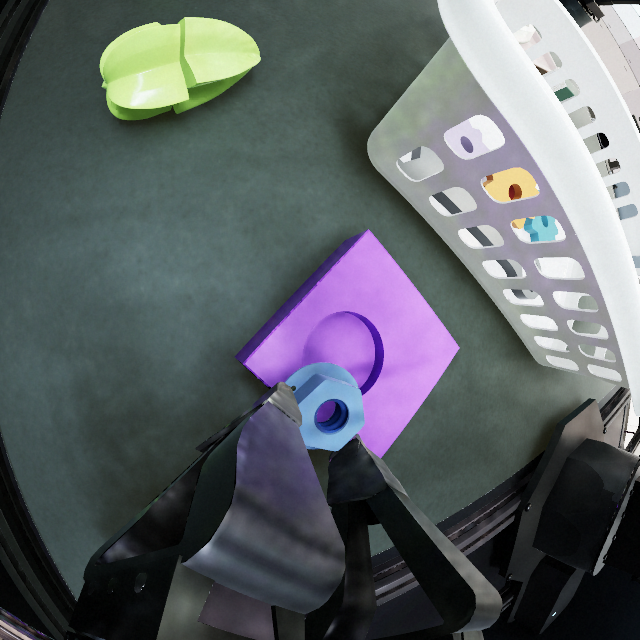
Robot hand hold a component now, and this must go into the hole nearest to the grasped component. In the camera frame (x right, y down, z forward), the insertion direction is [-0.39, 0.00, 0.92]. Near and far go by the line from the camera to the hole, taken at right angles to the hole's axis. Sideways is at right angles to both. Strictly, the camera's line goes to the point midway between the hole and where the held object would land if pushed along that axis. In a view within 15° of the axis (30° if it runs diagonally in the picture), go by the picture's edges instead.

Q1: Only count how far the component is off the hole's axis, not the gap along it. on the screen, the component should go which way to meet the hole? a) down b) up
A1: b

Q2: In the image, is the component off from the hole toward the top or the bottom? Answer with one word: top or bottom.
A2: bottom

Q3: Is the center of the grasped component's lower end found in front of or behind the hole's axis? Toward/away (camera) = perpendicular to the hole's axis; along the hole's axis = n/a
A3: in front
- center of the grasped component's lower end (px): (318, 406)
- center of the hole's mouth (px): (345, 357)
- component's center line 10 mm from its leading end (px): (329, 414)
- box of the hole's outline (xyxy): [302, 311, 384, 401]
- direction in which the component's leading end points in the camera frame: [-0.36, -0.05, 0.93]
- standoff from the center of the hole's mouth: 12.4 mm
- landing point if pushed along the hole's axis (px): (307, 399)
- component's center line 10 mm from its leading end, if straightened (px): (330, 413)
